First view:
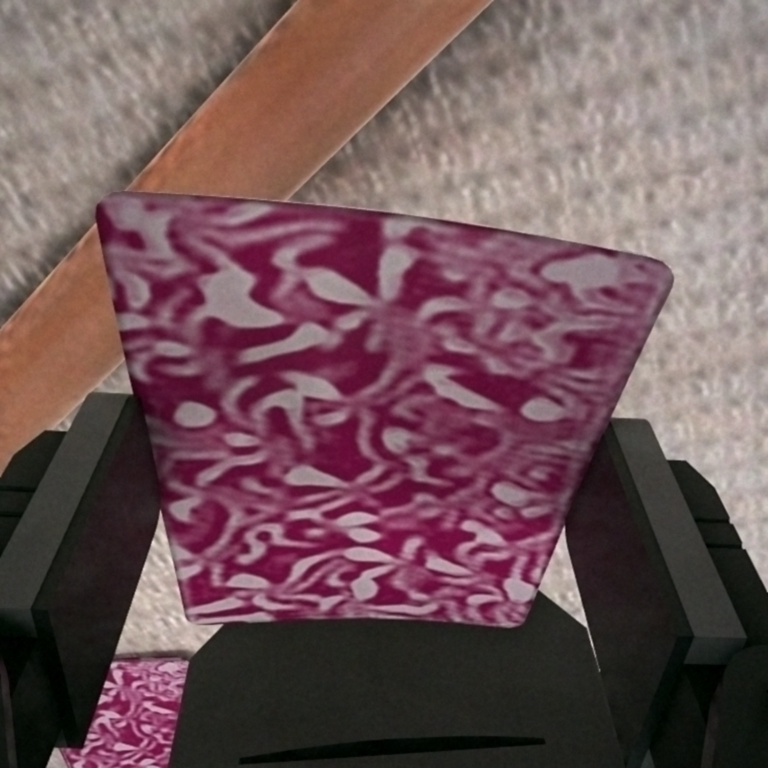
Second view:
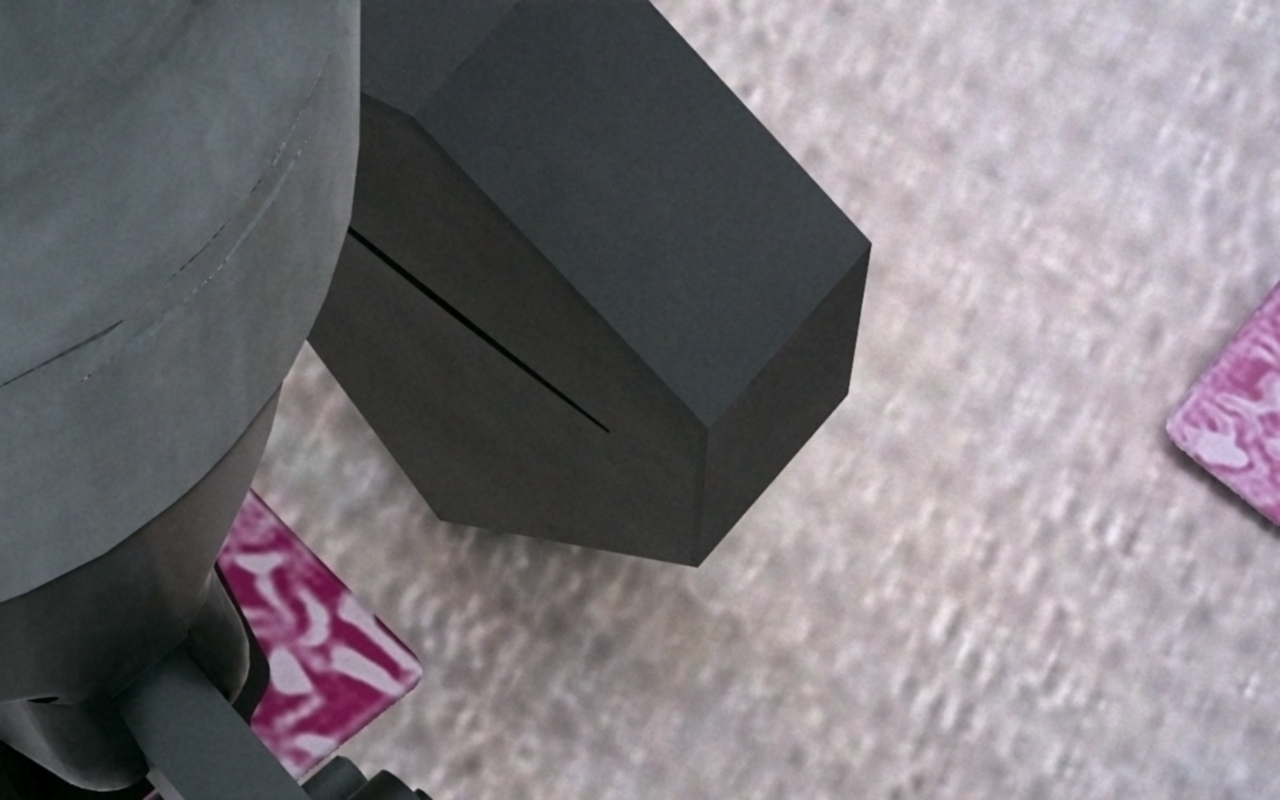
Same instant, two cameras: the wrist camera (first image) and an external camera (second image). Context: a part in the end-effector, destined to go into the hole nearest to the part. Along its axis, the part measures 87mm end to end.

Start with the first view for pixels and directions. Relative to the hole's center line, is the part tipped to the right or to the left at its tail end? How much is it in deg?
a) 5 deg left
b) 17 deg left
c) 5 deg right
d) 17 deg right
c

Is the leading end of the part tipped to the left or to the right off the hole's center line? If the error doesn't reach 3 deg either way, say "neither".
Left

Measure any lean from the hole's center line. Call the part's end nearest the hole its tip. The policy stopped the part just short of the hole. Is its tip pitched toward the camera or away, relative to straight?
Its tip is pitched away from the camera.

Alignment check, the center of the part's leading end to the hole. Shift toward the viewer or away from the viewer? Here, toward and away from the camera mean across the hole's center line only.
Toward

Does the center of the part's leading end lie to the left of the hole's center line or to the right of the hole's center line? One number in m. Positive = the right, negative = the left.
-0.0028

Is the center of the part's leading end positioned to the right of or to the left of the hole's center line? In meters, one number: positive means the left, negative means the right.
0.0028
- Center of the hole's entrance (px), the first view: (391, 746)
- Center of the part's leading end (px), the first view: (358, 623)
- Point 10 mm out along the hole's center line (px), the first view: (386, 714)
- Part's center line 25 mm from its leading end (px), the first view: (362, 547)
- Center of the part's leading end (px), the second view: (271, 501)
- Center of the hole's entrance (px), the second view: (422, 287)
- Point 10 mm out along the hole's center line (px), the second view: (368, 346)
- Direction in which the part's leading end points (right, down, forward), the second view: [0.70, -0.53, 0.48]
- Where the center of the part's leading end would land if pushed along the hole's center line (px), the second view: (442, 312)
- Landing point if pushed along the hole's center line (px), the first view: (374, 732)
